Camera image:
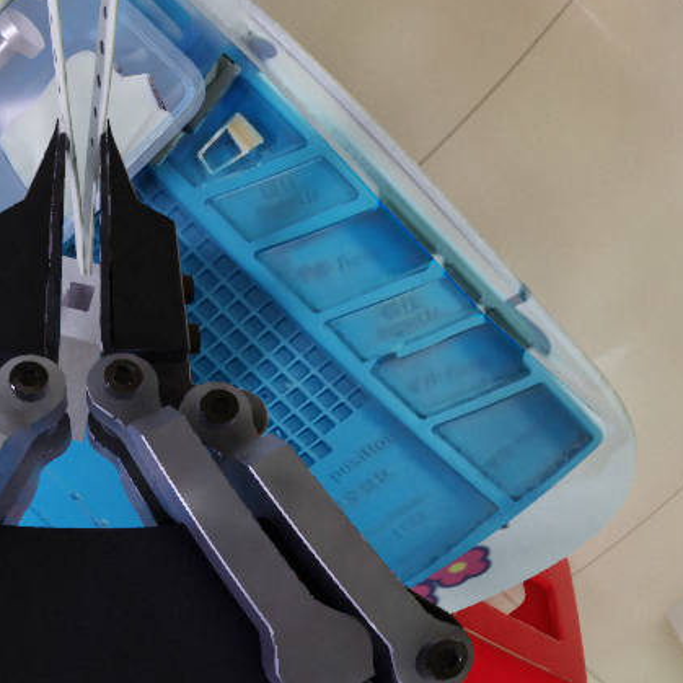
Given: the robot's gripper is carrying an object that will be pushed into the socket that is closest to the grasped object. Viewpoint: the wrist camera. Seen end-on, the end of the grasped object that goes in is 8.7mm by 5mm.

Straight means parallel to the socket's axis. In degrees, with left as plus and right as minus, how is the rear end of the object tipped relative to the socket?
+6°

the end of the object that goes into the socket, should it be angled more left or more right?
left

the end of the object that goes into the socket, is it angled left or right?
right

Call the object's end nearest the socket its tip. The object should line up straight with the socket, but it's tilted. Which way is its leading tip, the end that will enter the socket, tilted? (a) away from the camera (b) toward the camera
a

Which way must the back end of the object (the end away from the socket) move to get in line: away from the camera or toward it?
Away from the camera

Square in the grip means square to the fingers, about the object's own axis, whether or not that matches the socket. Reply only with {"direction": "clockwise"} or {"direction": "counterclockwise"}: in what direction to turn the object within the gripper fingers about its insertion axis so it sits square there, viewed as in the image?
{"direction": "clockwise"}

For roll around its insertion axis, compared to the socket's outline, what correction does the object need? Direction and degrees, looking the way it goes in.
Clockwise 24°

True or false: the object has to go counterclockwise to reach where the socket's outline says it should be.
False.
